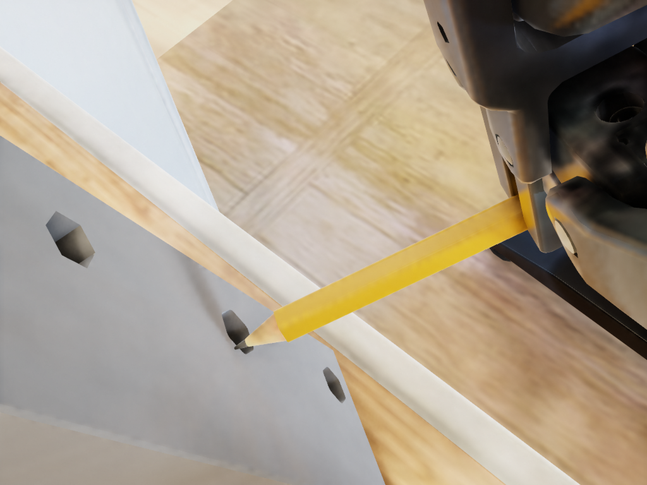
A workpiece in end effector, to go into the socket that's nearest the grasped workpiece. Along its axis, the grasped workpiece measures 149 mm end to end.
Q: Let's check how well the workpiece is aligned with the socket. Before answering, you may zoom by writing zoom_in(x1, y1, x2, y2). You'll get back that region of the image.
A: zoom_in(160, 180, 380, 400)
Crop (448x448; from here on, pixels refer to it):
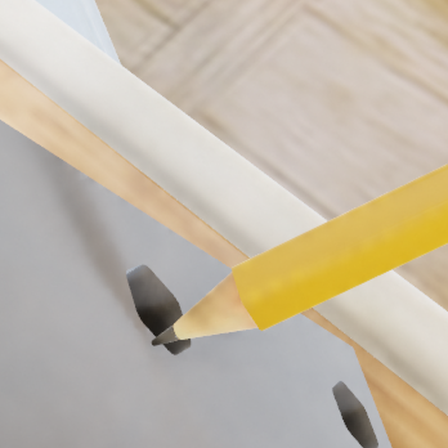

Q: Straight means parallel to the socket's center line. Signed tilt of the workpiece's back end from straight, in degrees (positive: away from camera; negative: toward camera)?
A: +4.1°

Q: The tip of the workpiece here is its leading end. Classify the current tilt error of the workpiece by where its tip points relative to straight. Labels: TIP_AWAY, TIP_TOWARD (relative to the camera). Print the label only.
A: TIP_TOWARD

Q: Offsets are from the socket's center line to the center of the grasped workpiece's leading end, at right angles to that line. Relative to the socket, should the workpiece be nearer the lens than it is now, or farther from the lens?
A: Farther

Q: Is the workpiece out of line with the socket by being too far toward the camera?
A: Yes

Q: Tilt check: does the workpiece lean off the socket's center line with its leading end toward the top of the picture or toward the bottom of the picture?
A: Up

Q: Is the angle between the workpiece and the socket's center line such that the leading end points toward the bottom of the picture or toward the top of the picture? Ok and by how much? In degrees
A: 4.9 degrees up

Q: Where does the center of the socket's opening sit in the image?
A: [159, 308]

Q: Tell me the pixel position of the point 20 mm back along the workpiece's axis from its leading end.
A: [319, 264]

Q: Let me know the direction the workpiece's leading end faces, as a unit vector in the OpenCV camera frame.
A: [-0.89, 0.44, 0.14]

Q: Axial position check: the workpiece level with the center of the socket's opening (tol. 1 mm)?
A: Yes

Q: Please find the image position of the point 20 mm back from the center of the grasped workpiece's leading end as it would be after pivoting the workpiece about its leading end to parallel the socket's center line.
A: [308, 251]

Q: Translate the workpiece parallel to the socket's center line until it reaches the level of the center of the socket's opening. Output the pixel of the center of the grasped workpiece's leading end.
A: [149, 345]

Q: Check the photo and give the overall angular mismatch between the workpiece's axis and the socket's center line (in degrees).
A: 6.4
